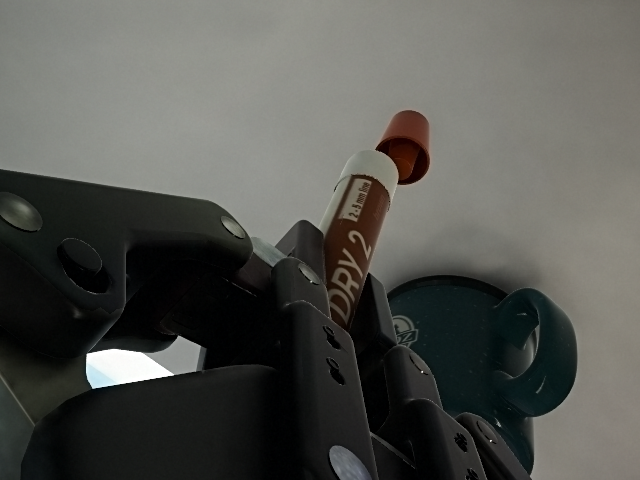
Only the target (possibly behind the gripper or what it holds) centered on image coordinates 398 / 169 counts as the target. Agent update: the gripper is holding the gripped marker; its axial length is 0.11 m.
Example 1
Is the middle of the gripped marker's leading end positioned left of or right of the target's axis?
Left

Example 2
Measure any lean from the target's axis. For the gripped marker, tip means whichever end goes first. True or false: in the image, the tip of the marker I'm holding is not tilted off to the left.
True

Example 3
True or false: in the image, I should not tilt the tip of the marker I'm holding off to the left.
False

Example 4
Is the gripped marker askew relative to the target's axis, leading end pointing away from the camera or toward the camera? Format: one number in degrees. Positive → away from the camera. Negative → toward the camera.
2

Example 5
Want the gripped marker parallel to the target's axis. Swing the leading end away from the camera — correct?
No

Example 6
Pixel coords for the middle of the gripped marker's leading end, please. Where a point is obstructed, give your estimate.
x=371, y=173

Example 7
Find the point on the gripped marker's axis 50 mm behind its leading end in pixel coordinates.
x=337, y=264

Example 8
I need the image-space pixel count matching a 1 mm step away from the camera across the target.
2.6

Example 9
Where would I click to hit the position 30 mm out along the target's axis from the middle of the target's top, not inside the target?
x=386, y=223

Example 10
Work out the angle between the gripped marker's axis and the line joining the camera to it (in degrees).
30 deg

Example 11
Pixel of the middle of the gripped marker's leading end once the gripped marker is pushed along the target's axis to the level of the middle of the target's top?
x=373, y=166
